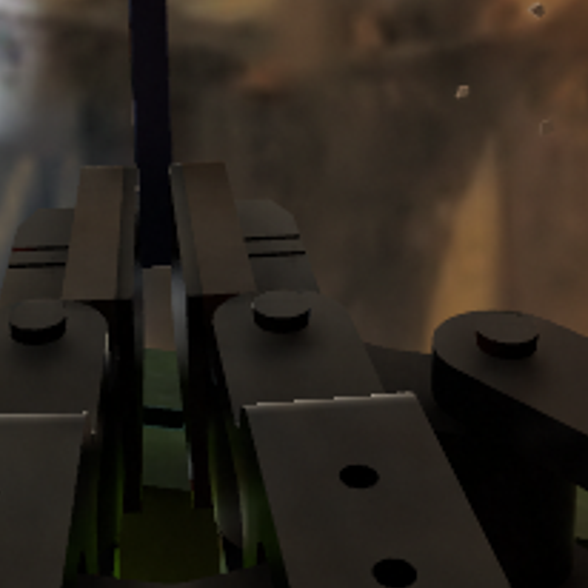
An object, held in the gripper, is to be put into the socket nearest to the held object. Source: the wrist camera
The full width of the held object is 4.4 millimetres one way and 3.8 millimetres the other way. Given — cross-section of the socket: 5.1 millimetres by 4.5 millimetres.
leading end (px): (157, 263)
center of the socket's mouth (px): (162, 417)
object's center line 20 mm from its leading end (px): (151, 98)
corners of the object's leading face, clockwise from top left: (138, 259), (174, 257), (177, 267), (140, 269)
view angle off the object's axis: 71°
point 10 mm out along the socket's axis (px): (168, 339)
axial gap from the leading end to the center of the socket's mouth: 19.6 mm
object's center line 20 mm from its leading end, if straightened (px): (169, 100)
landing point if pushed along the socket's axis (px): (145, 417)
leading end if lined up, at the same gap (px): (174, 263)

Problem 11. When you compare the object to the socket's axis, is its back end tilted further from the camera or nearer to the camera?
further

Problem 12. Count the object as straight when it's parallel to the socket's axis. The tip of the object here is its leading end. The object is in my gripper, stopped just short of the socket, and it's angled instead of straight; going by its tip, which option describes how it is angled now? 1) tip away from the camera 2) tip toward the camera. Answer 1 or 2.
2

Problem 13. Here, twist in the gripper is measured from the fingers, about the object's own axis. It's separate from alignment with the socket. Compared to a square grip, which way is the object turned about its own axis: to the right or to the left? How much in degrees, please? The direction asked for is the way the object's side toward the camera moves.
Hard to tell from this view: probably between 3° left and 34° right. I'd look again from closer, or from another side.

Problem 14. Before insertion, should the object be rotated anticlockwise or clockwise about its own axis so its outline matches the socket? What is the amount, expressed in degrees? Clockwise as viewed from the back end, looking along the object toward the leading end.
Unclear from this view: probably between 21° clockwise and 16° anticlockwise. I'd look again from closer, or from another side.

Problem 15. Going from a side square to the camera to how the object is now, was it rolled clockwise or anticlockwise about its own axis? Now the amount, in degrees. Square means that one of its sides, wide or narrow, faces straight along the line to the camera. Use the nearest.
Hard to tell from this view: probably between 13° clockwise and 24° anticlockwise. I'd look again from closer, or from another side.

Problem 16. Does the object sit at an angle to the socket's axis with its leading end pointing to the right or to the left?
right

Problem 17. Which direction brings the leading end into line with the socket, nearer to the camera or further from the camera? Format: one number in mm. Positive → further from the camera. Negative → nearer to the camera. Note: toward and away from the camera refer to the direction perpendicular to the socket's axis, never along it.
+0.4
